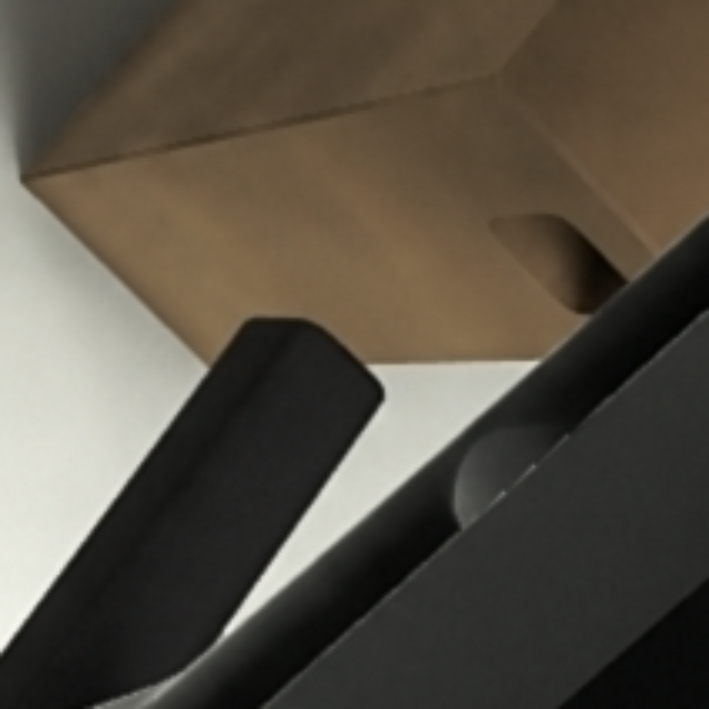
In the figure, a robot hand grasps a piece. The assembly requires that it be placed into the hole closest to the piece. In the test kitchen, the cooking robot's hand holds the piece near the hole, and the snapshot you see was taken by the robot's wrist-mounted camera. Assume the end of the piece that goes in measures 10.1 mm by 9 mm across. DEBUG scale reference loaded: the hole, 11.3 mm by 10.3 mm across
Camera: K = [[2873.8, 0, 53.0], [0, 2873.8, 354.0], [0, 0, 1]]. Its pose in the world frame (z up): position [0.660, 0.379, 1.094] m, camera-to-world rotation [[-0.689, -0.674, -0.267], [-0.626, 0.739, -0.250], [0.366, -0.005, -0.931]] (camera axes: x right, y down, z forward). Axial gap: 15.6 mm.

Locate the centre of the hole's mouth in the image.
(566, 265)
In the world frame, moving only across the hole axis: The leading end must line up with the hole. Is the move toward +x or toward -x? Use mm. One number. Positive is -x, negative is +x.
8.3
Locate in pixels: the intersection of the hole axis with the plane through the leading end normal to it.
(433, 432)
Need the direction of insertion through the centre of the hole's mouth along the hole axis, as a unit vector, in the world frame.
[0.00, -1.00, 0.00]
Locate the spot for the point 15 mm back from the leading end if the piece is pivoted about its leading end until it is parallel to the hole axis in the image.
(187, 514)
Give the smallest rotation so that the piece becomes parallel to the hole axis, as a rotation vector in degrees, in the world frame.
[-1, 0, -3]
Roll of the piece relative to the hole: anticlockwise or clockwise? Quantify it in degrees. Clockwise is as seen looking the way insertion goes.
6 degrees clockwise
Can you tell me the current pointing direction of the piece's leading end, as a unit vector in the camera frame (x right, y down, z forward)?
[0.58, -0.77, 0.26]
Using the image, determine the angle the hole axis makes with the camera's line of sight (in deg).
68
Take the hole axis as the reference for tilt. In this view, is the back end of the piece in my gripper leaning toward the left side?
No
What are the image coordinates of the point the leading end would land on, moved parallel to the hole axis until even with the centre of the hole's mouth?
(454, 187)
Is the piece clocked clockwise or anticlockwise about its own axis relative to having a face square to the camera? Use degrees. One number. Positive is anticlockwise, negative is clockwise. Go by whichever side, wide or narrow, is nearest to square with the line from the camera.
-26
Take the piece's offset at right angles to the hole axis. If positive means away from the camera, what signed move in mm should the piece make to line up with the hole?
-1.5 mm
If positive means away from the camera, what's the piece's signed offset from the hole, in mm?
+1.5 mm
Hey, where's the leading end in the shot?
(320, 351)
